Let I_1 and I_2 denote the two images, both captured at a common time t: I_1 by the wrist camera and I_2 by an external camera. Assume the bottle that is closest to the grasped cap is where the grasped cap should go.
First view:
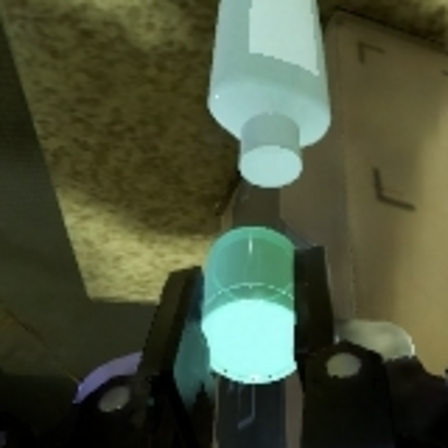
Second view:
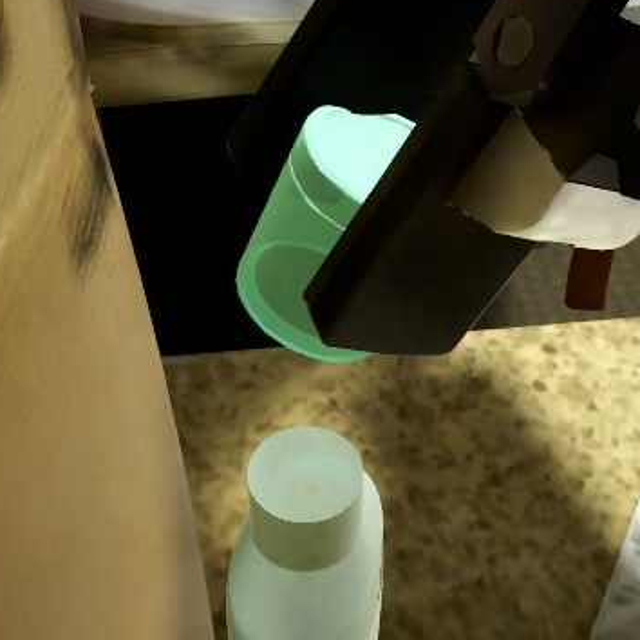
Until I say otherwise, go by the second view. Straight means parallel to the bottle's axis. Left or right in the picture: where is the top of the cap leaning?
Right

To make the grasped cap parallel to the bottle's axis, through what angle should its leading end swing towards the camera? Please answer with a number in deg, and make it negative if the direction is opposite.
-3

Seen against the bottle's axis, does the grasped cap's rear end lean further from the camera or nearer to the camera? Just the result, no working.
Further

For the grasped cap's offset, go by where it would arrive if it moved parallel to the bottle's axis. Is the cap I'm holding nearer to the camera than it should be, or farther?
It's farther than it should be.

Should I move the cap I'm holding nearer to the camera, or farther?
I should move it nearer.
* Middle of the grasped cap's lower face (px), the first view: (253, 264)
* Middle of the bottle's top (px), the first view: (270, 167)
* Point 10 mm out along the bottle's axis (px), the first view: (270, 195)
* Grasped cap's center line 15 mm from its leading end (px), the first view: (253, 307)
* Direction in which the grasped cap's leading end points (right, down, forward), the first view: [0.05, -0.43, 0.90]
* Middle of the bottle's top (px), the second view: (305, 472)
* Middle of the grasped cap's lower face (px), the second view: (314, 300)
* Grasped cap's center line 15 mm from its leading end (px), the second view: (356, 219)
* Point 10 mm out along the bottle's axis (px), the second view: (306, 431)
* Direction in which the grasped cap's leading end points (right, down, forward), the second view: [-0.39, 0.73, 0.56]
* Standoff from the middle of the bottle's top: 33 mm
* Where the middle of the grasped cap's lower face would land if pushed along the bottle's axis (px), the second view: (312, 449)
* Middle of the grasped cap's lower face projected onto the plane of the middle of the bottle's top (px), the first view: (255, 163)
